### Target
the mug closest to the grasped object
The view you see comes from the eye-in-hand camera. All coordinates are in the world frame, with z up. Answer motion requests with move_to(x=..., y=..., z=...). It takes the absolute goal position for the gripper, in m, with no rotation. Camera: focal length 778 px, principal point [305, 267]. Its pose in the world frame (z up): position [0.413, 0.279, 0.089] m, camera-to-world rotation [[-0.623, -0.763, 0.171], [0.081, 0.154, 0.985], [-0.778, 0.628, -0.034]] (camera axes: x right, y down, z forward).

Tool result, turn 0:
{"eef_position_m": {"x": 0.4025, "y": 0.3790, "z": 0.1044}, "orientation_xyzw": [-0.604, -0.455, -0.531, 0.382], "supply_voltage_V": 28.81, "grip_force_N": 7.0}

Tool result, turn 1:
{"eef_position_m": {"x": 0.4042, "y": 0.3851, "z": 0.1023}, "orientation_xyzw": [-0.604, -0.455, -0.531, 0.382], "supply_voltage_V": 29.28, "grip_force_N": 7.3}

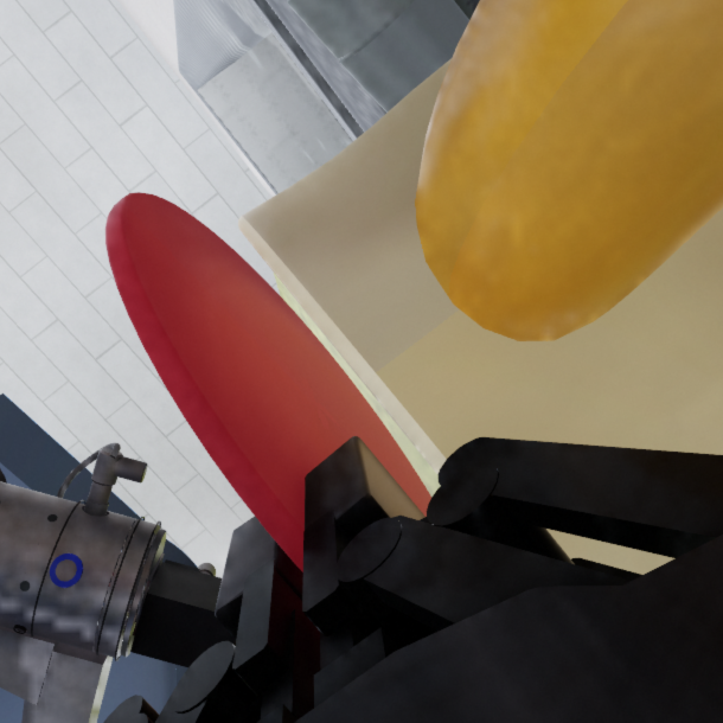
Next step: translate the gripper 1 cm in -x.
move_to(x=0.3942, y=0.3851, z=0.1023)
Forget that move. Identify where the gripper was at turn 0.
{"x": 0.4025, "y": 0.3790, "z": 0.1044}
